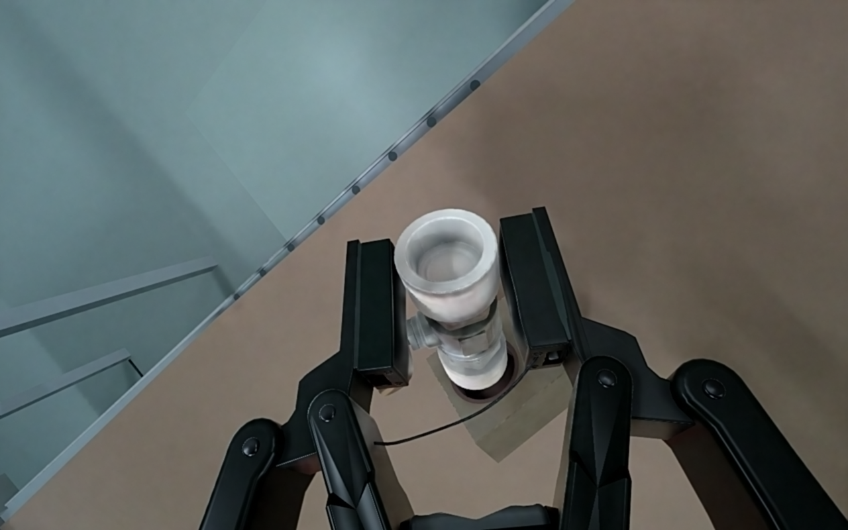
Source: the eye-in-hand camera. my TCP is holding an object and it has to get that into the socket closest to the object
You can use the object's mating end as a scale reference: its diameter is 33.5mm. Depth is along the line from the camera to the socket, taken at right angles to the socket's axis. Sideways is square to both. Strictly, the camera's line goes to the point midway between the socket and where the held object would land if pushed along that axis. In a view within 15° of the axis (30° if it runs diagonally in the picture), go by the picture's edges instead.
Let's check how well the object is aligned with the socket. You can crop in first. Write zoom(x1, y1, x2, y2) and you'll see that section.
zoom(270, 140, 600, 470)
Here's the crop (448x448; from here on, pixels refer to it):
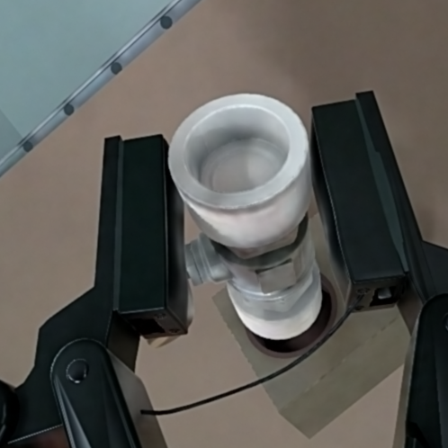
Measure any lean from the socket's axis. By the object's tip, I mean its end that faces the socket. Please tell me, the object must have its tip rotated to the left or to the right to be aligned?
To the right.
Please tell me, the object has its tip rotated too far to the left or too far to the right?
Too far to the left.
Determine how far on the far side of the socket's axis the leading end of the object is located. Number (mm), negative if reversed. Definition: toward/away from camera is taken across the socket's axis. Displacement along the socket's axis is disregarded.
-1
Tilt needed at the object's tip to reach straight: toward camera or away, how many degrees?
Toward, 17.2°
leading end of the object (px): [277, 296]
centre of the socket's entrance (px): [288, 309]
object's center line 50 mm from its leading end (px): [262, 239]
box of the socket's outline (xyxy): [248, 270, 331, 352]
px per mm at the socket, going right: 2.5
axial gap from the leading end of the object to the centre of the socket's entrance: 12 mm
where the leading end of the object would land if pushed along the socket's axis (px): [289, 310]
